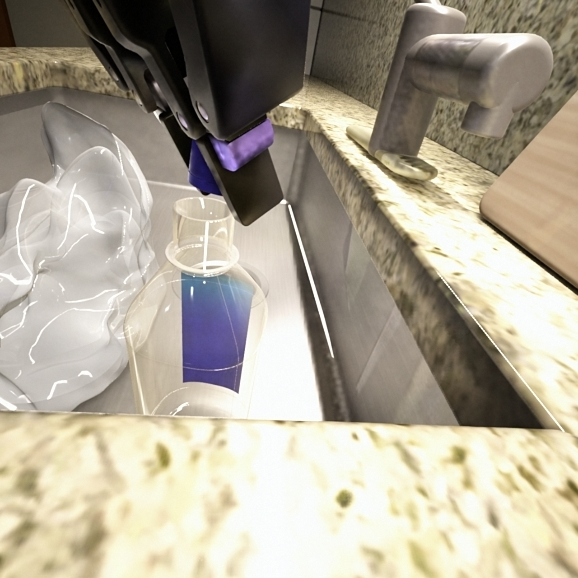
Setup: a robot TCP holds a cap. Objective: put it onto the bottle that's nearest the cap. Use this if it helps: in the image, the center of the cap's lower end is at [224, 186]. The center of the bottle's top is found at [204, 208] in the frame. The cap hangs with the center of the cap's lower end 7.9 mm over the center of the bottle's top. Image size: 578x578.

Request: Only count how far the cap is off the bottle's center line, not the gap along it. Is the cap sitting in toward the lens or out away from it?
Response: out
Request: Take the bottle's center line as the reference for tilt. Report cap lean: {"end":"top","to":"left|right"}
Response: {"end":"top","to":"right"}
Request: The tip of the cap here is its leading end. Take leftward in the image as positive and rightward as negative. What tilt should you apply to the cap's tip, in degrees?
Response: -4°
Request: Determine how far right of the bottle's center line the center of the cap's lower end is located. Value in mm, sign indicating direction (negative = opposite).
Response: +7.8
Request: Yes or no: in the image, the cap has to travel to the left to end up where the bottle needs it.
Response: Yes
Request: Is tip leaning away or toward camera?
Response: toward
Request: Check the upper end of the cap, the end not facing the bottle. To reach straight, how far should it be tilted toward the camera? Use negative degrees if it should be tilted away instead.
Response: 4°
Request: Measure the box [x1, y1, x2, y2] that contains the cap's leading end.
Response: [187, 175, 259, 198]
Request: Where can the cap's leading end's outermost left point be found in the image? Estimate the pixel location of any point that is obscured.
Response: [187, 179]
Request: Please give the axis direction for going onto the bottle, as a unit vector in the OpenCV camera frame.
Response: [-0.17, 0.80, 0.57]
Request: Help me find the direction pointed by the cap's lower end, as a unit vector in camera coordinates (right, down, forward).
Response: [-0.23, 0.84, 0.49]
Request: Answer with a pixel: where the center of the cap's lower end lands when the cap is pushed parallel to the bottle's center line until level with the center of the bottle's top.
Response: [223, 204]
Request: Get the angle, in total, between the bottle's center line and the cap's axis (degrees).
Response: 6
